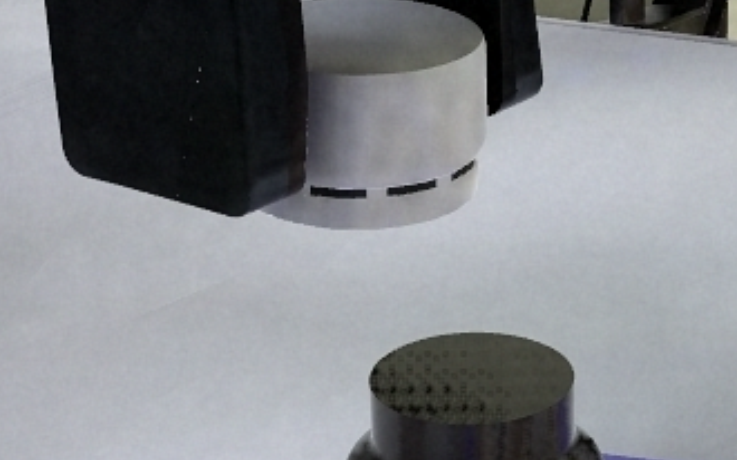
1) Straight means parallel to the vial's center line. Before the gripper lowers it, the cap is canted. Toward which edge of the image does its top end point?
Right
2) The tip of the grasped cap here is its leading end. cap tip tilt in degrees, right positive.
-3
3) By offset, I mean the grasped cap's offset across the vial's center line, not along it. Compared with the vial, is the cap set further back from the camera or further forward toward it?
Further back
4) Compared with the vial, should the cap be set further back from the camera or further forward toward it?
Further forward
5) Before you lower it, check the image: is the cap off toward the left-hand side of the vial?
Yes
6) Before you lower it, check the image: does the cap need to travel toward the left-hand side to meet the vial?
No
